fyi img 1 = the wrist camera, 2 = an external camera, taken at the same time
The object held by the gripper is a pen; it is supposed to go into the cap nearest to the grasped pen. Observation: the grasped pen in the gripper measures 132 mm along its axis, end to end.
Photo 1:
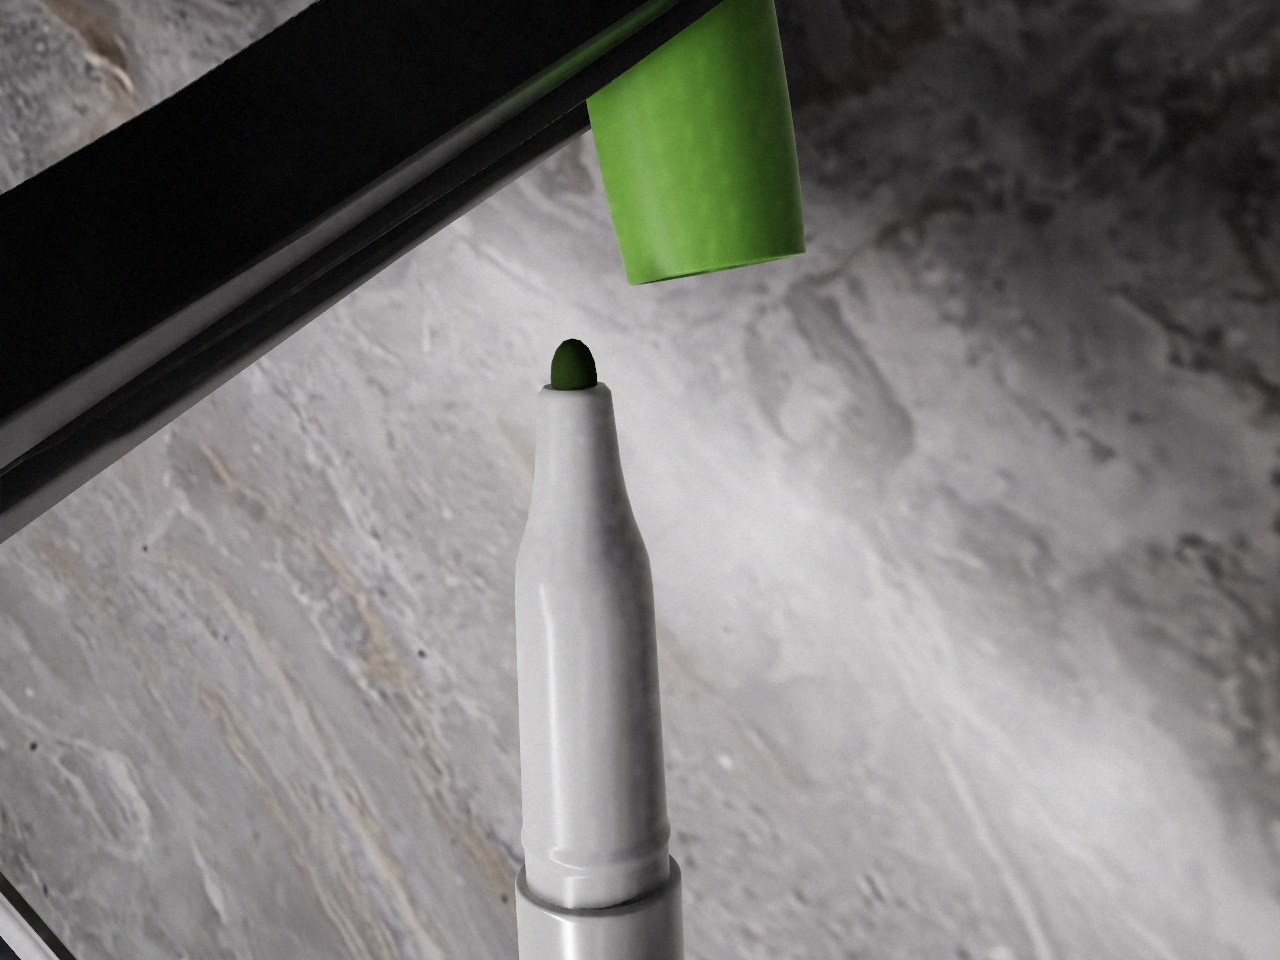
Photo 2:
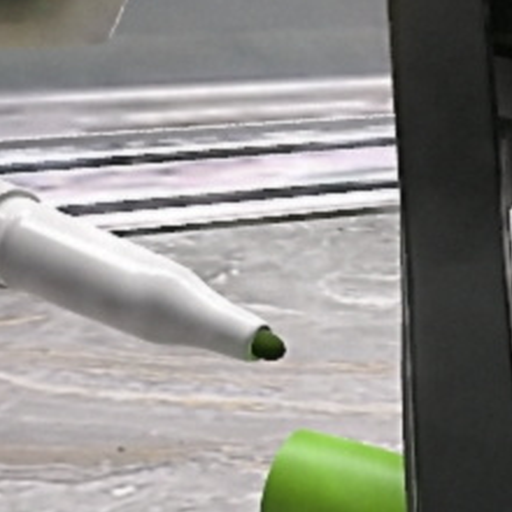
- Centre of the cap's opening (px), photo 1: (717, 269)
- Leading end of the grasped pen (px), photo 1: (571, 338)
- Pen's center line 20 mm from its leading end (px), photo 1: (588, 679)
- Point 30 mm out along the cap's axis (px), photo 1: (800, 745)
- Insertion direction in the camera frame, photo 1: [-0.18, -0.98, -0.11]
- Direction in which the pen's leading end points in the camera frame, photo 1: [-0.04, -0.97, -0.22]
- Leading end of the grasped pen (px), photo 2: (284, 353)
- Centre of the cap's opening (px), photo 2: (286, 484)
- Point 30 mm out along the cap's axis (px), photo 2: (1, 391)
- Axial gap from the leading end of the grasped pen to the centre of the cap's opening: 2 mm
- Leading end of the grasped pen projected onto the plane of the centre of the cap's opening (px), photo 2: (308, 360)
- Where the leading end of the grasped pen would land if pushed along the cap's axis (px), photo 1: (563, 295)
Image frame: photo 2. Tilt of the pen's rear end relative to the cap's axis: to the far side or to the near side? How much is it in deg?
Far side, 9 degrees
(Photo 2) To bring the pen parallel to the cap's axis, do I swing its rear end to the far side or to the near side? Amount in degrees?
Near side, 9 degrees
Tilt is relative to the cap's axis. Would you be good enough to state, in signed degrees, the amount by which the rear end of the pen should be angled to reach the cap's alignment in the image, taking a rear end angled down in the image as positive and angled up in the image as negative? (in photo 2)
+5°
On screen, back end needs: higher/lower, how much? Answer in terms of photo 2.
Lower, 5°
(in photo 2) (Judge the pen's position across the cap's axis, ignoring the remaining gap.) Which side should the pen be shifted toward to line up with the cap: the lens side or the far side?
the far side
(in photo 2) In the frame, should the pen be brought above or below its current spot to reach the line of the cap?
Below
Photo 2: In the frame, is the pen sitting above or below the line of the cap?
Above
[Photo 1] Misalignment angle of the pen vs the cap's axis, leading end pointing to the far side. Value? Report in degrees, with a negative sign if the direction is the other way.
-7
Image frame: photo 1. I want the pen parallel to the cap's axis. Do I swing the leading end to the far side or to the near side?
Far side
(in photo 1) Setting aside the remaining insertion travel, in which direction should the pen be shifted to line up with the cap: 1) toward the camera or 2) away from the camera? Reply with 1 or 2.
2
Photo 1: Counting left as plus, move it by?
-9 mm
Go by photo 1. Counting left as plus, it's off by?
9 mm
